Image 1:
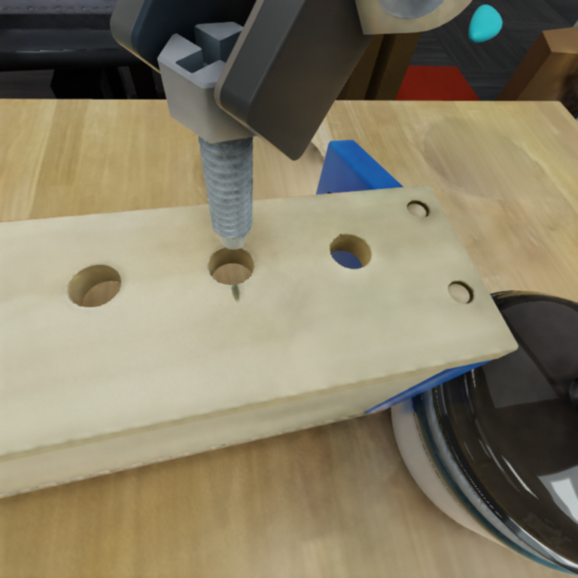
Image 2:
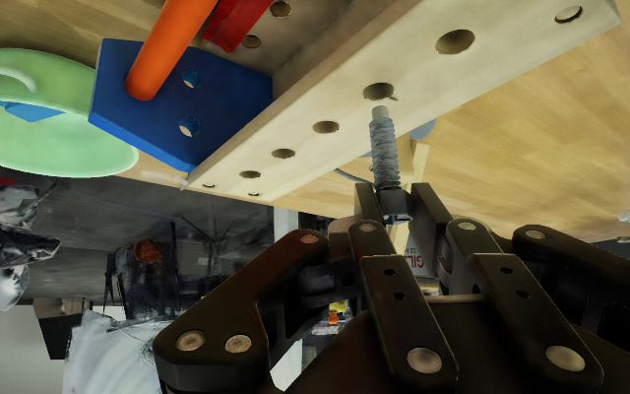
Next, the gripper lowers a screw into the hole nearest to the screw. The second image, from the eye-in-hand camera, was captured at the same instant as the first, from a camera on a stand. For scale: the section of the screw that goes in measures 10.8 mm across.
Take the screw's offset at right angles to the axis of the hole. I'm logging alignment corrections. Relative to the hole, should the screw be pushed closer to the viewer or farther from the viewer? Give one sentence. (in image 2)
It should be pushed farther from the viewer.
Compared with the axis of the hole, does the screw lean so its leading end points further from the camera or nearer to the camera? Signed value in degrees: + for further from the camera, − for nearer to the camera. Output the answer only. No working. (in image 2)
-1
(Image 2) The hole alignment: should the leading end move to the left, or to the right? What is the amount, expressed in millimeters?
0 mm
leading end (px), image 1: [233, 240]
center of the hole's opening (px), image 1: [231, 264]
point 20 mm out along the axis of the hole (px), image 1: [228, 224]
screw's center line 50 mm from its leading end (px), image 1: [220, 58]
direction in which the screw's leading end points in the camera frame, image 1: [-0.10, 0.47, 0.88]
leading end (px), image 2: [379, 109]
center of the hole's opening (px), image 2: [378, 91]
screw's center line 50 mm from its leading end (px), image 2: [391, 217]
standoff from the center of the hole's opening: 10 mm
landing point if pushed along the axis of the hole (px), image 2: [377, 89]
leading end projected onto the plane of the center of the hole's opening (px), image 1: [234, 259]
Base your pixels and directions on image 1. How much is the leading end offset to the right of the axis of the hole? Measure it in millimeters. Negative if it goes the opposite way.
1
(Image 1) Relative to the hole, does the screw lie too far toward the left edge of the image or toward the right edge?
It lies too far toward the right edge.
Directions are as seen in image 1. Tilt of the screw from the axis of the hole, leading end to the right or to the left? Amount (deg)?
right, 1°
